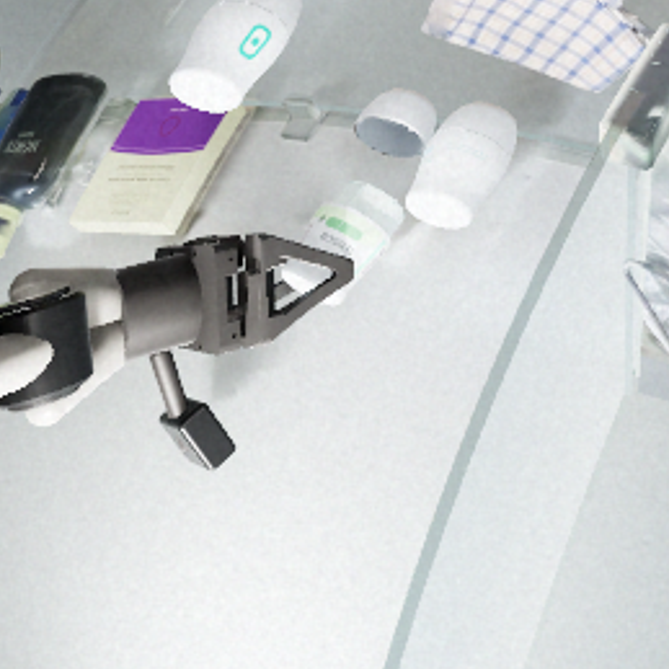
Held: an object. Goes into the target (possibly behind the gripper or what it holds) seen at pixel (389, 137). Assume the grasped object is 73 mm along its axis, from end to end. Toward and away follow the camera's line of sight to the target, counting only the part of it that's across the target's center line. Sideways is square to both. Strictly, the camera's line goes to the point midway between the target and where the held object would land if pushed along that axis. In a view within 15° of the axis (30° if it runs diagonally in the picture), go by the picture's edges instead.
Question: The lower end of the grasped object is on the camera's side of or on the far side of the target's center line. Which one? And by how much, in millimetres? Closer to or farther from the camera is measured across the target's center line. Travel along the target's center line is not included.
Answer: Unclear from this view: probably between 12.0 mm to the camera's side and 4.0 mm to the far side. A closer look or another angle would help.
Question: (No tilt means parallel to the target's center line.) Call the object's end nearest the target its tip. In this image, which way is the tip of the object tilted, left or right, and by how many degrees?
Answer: Right, 11 degrees
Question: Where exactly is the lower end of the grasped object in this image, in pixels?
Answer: (375, 200)
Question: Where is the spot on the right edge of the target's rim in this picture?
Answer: (422, 150)
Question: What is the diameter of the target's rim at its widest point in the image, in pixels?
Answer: 70 px
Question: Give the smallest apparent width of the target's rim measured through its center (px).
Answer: 33 px
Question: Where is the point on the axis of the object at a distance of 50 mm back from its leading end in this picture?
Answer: (329, 260)
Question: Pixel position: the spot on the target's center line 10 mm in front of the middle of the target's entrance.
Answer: (383, 148)
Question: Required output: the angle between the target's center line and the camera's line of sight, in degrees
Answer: 62°
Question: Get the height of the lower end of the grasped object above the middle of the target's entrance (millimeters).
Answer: 52.6 mm
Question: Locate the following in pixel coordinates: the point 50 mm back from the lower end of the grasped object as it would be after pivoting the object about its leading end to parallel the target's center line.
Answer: (343, 263)
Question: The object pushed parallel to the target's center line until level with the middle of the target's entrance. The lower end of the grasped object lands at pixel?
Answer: (410, 138)
